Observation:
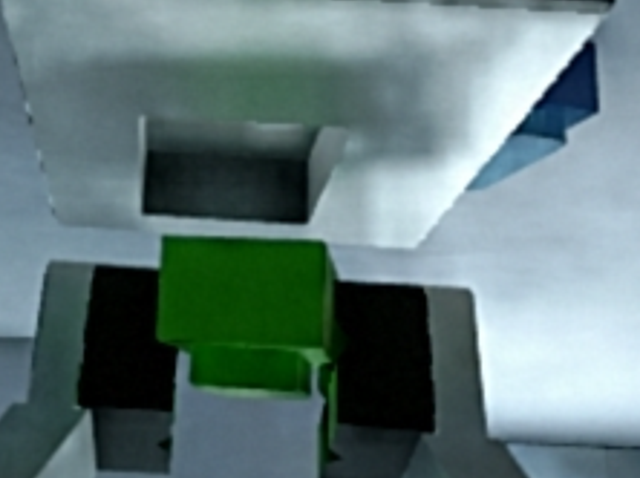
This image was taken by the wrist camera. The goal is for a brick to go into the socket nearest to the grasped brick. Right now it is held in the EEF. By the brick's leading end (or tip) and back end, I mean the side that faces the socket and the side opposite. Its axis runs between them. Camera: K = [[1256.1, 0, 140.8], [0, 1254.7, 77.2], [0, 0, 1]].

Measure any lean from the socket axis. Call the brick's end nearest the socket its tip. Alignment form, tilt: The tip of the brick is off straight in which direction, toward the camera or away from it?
The tip is off straight by 6° toward the camera.
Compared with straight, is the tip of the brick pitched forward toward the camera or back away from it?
The tip is pitched forward toward the camera.
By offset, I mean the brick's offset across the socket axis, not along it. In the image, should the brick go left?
Yes
